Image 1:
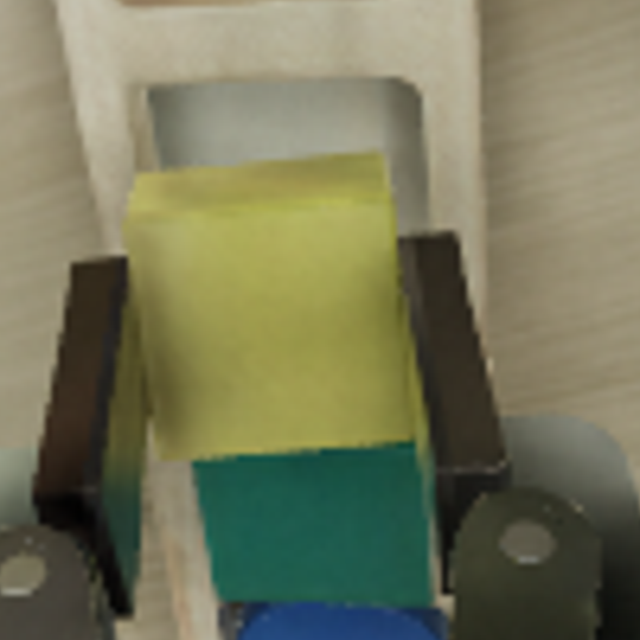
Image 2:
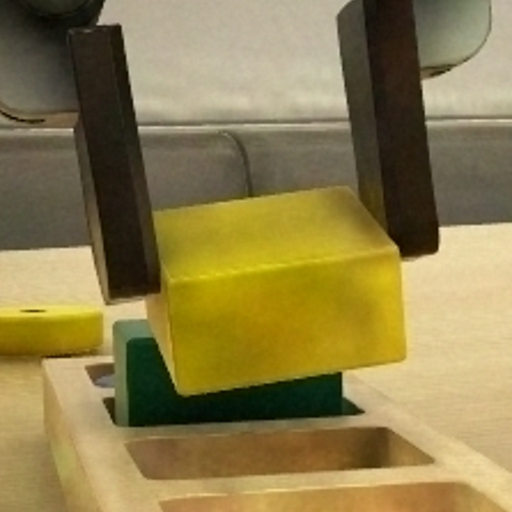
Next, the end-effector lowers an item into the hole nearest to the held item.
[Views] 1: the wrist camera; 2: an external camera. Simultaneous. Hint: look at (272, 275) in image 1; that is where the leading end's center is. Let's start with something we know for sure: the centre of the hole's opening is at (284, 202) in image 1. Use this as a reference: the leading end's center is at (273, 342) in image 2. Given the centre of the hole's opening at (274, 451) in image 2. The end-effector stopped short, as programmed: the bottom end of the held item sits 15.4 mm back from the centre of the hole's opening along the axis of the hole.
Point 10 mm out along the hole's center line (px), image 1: (278, 247)
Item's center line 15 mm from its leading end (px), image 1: (271, 327)
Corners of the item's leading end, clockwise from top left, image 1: (134, 171), (384, 146), (406, 376), (167, 396)
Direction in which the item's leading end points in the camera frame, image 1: [0.06, -0.28, 0.96]
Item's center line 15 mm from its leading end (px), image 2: (263, 241)
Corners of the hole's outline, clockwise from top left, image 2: (121, 438), (385, 424), (442, 464), (144, 481)
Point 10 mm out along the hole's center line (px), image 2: (272, 380)
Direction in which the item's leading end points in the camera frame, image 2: [0.07, 0.94, 0.33]
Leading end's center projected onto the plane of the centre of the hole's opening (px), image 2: (276, 450)
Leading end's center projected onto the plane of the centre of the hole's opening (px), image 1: (281, 205)

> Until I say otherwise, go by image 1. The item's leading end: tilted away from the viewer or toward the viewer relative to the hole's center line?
Away

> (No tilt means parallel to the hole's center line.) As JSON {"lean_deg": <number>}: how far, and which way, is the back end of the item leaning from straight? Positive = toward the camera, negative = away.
{"lean_deg": 14.6}

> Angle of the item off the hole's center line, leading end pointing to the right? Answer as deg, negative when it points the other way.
-2.8

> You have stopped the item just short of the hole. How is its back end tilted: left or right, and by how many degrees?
Right, 2.8°

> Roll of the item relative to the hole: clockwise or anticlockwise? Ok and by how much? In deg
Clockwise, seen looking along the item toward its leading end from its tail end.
Anticlockwise, 1.4°

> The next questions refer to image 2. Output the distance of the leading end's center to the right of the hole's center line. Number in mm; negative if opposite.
+0.3

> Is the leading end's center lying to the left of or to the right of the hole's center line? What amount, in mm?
Right, 0.3 mm
